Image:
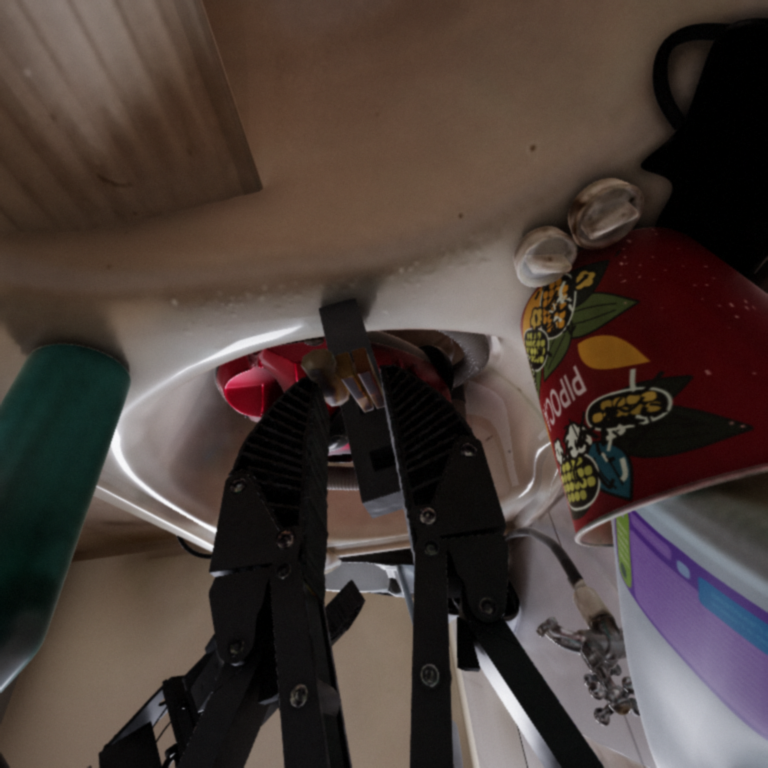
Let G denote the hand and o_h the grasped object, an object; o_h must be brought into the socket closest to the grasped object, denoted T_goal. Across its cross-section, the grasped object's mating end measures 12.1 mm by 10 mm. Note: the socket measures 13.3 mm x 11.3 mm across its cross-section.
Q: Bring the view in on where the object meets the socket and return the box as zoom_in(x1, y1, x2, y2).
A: zoom_in(300, 330, 440, 470)
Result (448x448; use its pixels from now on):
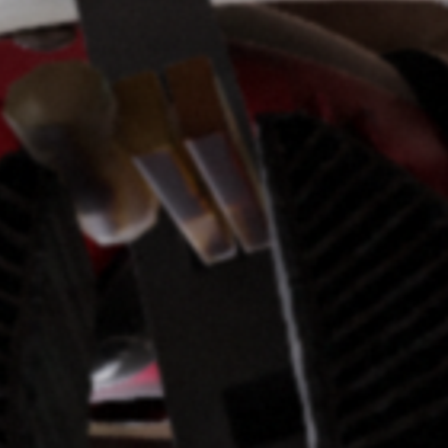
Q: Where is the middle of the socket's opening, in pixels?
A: (219, 234)
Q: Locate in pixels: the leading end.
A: (234, 226)
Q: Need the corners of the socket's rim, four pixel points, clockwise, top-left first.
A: (176, 220), (247, 198), (263, 249), (189, 272)
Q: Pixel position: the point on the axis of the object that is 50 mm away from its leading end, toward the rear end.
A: (175, 113)
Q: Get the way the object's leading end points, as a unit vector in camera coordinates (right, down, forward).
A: [0.11, 0.31, 0.94]
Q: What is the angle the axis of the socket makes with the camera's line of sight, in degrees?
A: 34 degrees
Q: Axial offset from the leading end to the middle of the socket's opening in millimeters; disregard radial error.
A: 16.0 mm
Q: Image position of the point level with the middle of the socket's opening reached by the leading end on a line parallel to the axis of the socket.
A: (251, 276)
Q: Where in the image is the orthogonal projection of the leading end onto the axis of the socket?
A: (200, 182)
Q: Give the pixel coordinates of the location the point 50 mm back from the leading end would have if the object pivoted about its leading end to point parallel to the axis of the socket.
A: (159, 10)
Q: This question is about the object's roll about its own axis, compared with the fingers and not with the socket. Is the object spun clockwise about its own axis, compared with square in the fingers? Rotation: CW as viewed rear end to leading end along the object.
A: No
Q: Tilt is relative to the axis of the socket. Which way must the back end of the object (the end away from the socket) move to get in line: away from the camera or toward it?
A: Away from the camera
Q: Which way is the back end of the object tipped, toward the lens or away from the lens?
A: Toward the lens
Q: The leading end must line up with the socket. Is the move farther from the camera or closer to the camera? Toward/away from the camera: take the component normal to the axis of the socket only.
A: Farther
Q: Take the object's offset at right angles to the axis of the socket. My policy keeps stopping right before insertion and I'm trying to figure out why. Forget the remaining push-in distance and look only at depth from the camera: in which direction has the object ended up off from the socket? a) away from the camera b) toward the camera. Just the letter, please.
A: b
